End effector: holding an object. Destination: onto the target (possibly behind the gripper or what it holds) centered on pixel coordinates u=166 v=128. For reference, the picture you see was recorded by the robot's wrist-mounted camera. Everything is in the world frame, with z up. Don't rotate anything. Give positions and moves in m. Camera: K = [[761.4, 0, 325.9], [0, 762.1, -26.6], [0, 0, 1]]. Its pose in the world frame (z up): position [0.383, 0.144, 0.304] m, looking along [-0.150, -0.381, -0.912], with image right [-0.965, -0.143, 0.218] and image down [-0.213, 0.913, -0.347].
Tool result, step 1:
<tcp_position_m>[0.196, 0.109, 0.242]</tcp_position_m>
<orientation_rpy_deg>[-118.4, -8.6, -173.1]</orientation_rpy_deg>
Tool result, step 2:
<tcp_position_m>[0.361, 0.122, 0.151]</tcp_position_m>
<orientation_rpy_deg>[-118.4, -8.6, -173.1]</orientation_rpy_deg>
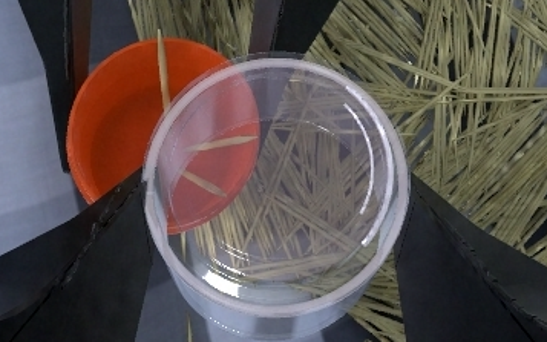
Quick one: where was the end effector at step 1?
[0.196, 0.109, 0.242]
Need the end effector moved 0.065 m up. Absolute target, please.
[0.361, 0.122, 0.216]
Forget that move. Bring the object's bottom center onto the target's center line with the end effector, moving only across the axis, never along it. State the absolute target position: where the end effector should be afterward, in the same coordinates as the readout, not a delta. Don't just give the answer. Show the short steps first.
Now at [0.361, 0.122, 0.151]
Move by [0.027, -0.017, 0.000]
x: 0.361 + 0.027 = 0.388
y: 0.122 - 0.017 = 0.105
z: 0.151 + 0.000 = 0.151
So: [0.388, 0.105, 0.151]
